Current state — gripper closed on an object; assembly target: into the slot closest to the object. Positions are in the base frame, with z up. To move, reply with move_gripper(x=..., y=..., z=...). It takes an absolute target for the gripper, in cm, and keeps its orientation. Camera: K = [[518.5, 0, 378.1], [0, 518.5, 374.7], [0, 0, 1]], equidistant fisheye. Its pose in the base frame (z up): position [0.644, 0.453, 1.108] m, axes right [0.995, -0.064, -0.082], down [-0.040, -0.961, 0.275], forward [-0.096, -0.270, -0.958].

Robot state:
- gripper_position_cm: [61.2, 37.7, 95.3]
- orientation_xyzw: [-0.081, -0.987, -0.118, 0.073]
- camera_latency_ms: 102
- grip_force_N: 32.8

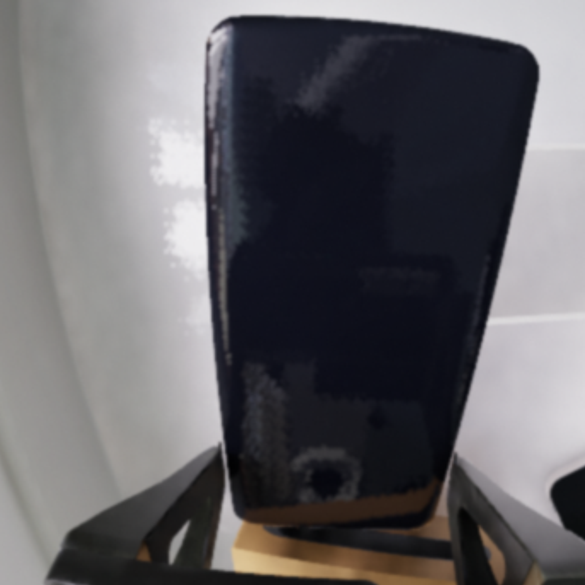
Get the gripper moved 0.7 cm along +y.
move_gripper(x=61.2, y=38.4, z=95.3)
